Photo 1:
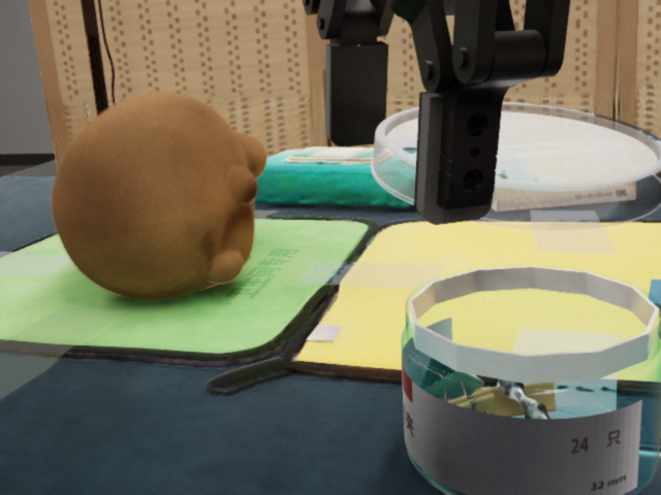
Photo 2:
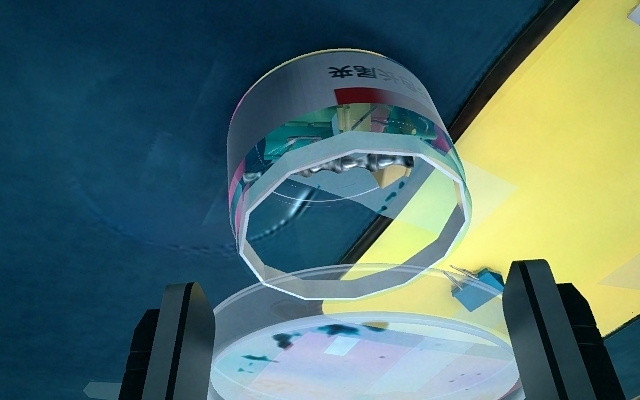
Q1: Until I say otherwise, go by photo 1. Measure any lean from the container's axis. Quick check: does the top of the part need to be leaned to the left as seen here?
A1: Yes.
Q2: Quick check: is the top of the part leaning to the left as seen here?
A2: No.
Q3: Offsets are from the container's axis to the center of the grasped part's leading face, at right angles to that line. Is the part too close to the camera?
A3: Yes.
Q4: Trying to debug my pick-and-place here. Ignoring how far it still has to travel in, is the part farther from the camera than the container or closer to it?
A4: Closer
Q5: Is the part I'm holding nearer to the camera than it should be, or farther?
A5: It's nearer than it should be.
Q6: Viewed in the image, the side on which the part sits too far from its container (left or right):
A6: Left
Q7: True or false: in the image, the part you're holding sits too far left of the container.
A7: True
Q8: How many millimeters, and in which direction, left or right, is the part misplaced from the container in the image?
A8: 5.3 mm, left
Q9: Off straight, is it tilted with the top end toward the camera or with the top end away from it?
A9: Top toward
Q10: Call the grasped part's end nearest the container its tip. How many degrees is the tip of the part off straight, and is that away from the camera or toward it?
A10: 6°, away from the camera
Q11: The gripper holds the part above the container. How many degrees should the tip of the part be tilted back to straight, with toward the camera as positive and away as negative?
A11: +6°
